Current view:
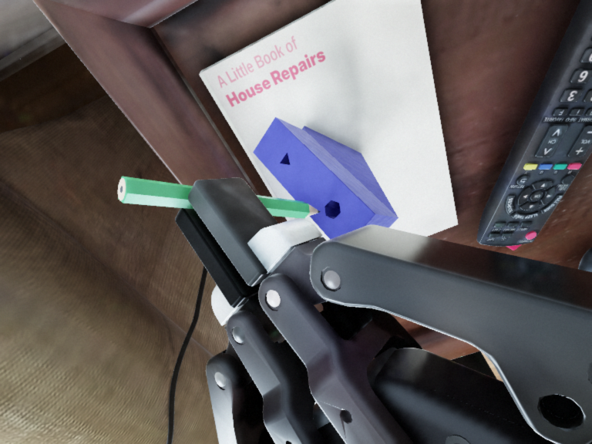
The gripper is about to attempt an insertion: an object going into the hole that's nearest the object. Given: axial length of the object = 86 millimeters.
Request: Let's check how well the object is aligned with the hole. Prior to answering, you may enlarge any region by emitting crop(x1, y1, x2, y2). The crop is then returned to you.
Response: crop(260, 160, 360, 260)
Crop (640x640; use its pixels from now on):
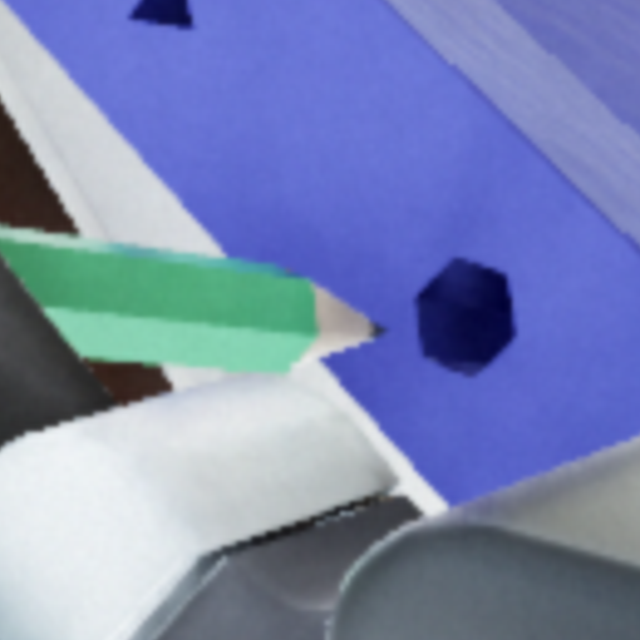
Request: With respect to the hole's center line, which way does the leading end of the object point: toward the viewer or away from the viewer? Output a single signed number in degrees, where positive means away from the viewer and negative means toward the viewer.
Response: -8.4
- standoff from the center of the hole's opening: 0.0014 m
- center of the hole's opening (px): (464, 317)
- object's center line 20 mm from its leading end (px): (190, 309)
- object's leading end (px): (384, 331)
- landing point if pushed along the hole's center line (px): (394, 332)
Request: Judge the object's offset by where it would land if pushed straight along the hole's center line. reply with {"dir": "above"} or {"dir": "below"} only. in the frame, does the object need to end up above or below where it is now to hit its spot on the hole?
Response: {"dir": "above"}
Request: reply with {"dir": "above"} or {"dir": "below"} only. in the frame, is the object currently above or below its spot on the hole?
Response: {"dir": "below"}
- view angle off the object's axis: 40.4 degrees
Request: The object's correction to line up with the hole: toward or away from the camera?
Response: Toward
